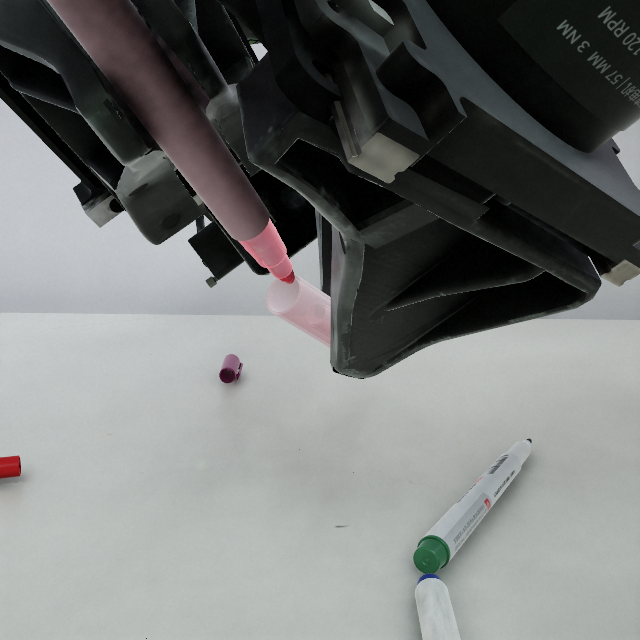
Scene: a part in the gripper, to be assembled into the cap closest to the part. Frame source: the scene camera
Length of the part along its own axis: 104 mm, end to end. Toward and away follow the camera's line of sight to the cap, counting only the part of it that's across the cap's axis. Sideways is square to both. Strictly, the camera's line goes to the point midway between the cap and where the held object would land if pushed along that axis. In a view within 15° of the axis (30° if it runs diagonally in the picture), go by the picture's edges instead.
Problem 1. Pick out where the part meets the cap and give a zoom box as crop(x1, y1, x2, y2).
crop(180, 200, 340, 360)
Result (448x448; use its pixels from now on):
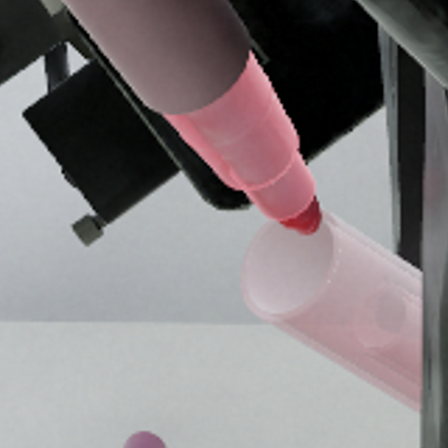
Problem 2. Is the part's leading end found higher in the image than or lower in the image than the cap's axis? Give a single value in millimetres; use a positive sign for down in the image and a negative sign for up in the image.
-4.1
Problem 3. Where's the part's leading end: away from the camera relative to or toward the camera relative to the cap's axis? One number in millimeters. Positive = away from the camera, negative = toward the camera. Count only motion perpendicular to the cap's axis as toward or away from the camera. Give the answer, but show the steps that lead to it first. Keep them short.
Leading end at (313, 227), cap at (289, 261)
Gap along the axis ≈ 0.8 mm
Pushed straight in, it lands at (317, 231)
Its miss has a component of 7.9 px toward the camera
Scale that way ≈ 7.15 px/mm
Offset = 7.9 / 7.15 = 1.1 mm
So: -1.1
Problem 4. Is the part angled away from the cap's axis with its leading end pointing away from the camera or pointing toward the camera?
Away
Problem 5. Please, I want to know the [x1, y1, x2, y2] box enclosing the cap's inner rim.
[245, 211, 332, 312]
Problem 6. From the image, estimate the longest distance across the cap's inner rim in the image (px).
109 px
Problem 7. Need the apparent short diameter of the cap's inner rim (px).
76 px
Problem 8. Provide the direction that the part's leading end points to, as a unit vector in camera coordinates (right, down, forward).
[0.37, 0.51, 0.78]
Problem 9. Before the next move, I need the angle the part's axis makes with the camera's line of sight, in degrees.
43°
